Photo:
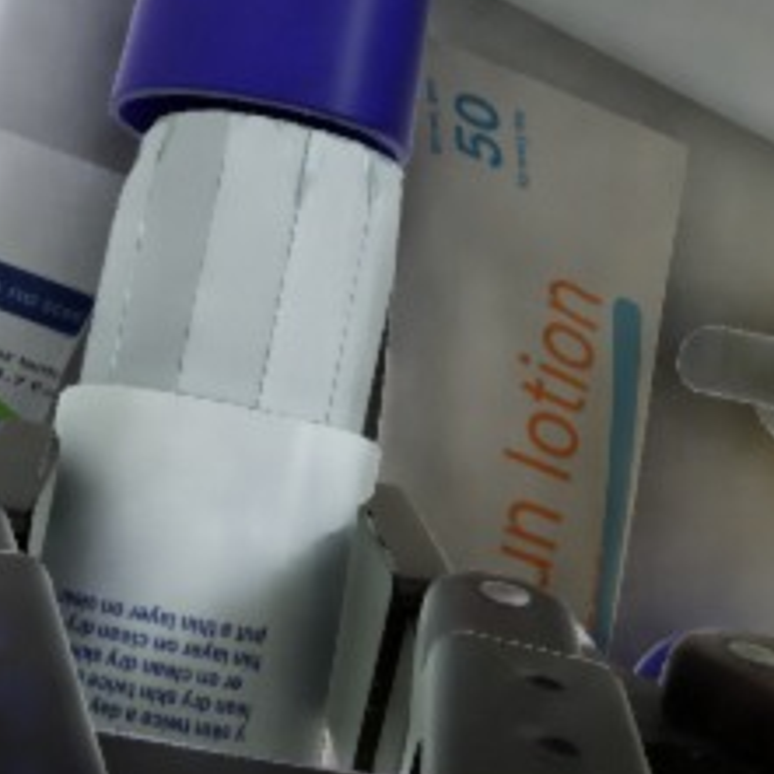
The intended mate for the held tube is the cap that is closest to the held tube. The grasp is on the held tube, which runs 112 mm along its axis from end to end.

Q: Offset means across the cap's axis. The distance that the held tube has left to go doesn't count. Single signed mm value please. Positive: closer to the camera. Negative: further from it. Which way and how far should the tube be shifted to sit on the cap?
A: -8.1

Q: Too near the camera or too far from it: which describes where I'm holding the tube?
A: Too near the camera.

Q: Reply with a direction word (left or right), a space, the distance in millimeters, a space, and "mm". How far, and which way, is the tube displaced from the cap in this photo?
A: right 1.9 mm

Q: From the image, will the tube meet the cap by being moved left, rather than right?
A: Yes

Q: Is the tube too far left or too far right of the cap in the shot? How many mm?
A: Right, 1.9 mm

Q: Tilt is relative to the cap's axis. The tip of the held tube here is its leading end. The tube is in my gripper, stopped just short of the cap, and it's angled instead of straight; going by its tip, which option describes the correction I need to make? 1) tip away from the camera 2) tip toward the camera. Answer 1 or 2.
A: 2
